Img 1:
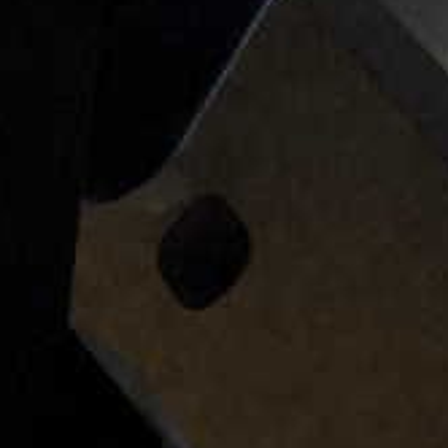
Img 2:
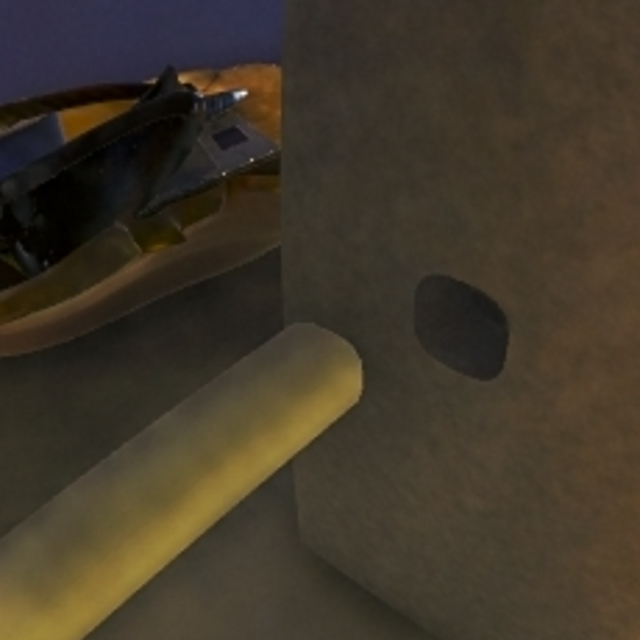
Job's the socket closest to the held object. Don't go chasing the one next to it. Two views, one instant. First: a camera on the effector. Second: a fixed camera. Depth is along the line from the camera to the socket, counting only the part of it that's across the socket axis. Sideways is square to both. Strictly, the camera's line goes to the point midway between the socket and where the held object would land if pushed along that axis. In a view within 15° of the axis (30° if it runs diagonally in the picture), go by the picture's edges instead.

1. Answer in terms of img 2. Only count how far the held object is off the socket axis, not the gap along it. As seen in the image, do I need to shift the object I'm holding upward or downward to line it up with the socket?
downward
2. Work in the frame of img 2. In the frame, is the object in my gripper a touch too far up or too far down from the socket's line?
up
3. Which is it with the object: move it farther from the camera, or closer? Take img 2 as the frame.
Move it closer to the camera, 7 mm.
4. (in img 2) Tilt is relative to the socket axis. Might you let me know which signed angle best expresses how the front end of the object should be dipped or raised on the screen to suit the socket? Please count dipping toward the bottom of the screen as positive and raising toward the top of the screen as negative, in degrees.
+5°
